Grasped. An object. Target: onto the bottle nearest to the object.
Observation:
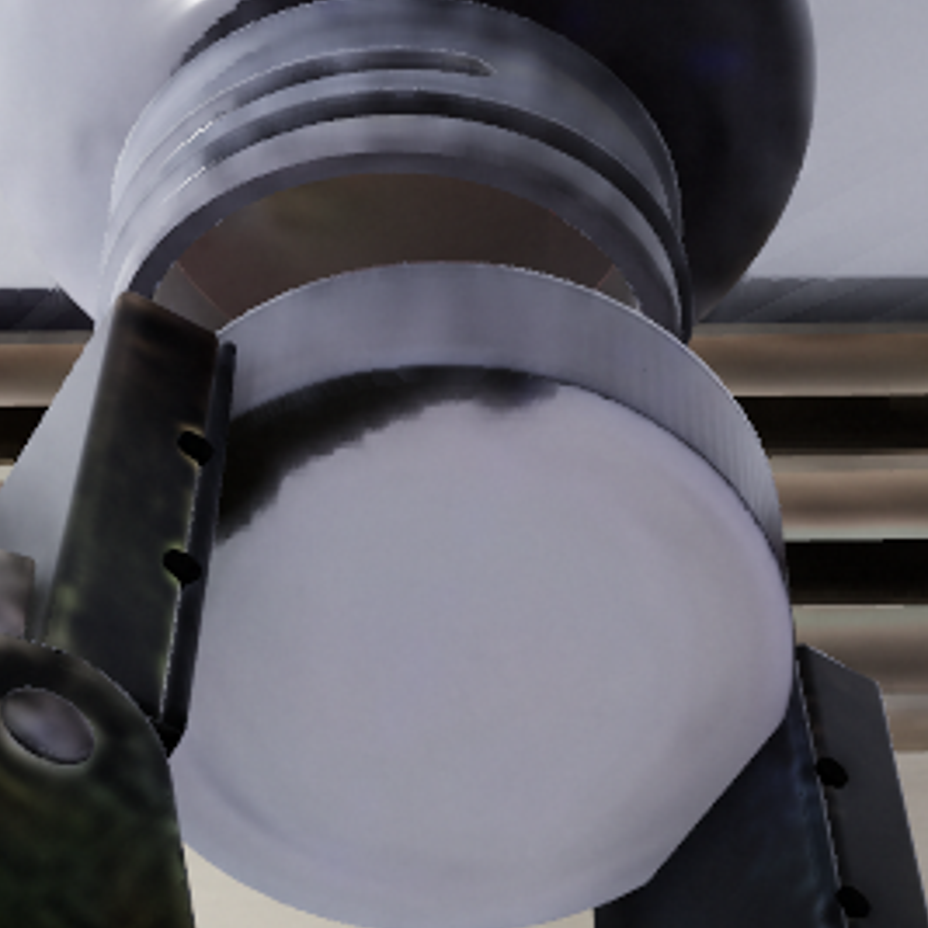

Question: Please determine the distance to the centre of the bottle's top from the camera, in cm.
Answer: 17.2 cm
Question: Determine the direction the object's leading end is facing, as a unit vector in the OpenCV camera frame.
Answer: [0.01, -0.54, 0.84]
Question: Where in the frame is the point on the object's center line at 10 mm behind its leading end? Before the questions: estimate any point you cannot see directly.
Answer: (442, 658)
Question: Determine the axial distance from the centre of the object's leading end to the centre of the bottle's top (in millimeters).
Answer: 11.4
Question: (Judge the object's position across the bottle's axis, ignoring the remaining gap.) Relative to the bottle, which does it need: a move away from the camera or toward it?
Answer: toward
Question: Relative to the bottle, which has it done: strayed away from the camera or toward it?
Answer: away
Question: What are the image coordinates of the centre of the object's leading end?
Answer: (442, 559)
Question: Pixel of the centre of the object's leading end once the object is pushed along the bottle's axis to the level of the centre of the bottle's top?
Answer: (441, 425)
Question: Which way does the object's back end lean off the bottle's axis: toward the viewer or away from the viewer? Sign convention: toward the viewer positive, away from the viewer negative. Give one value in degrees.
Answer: 13
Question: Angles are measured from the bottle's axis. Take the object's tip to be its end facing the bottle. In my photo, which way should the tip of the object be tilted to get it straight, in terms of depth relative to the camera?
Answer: Toward the camera
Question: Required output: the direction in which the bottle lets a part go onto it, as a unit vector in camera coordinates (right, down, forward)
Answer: [0.00, -0.72, 0.69]
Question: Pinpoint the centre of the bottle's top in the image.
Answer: (394, 375)
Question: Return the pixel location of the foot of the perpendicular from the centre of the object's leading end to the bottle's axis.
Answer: (393, 510)
